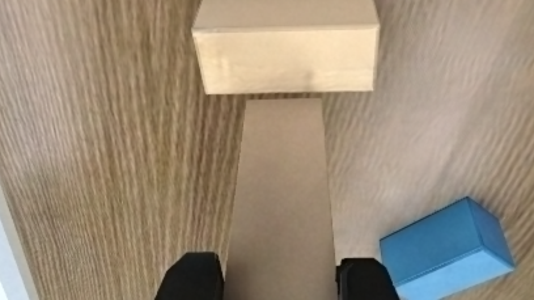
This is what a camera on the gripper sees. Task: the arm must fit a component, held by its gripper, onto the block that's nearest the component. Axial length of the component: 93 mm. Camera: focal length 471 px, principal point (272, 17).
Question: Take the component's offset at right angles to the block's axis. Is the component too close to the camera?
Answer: No.
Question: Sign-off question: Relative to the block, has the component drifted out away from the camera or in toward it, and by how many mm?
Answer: Out away from the camera, 25.4 mm
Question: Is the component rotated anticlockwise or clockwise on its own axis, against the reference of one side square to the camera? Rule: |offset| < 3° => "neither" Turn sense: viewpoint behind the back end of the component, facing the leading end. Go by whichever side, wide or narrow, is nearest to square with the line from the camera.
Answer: Anticlockwise
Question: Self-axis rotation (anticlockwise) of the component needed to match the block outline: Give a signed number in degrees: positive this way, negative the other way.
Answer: -1
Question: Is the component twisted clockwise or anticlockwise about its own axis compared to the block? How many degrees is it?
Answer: Anticlockwise, 1°
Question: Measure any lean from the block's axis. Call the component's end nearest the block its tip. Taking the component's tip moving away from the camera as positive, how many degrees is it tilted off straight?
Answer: 10°
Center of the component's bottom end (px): (285, 119)
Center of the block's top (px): (286, 62)
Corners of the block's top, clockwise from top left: (190, 30), (381, 24), (375, 93), (203, 96)
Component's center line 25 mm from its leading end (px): (283, 166)
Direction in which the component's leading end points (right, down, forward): [0.04, -0.42, 0.91]
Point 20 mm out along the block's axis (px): (285, 104)
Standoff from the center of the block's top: 2.5 mm
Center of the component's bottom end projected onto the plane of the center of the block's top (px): (285, 114)
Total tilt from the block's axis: 10°
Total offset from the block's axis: 25.4 mm
